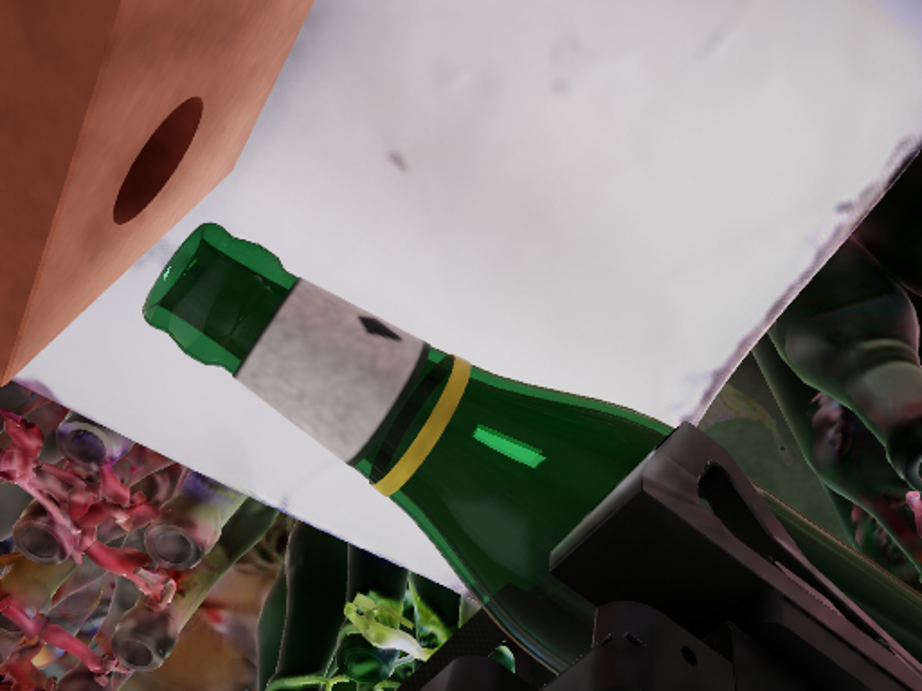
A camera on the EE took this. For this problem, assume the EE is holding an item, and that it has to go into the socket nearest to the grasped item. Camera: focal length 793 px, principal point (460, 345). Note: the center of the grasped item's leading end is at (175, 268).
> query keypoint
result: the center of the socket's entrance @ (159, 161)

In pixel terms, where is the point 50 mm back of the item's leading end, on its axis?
(367, 390)
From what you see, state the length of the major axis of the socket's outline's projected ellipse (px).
152 px
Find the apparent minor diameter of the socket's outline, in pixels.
39 px
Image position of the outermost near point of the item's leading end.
(164, 265)
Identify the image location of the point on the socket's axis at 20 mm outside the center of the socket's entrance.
(235, 211)
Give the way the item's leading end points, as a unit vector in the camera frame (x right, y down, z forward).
[-0.82, -0.54, -0.18]
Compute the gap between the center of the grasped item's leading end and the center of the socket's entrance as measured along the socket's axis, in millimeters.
18 mm
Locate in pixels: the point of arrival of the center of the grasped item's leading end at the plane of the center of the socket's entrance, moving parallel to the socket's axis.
(101, 222)
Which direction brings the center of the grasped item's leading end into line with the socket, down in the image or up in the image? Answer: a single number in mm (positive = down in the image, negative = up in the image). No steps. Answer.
-18
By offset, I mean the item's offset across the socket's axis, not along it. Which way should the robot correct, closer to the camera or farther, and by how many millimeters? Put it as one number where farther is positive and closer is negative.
+11 mm
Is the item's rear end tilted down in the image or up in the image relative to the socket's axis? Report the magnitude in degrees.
0°
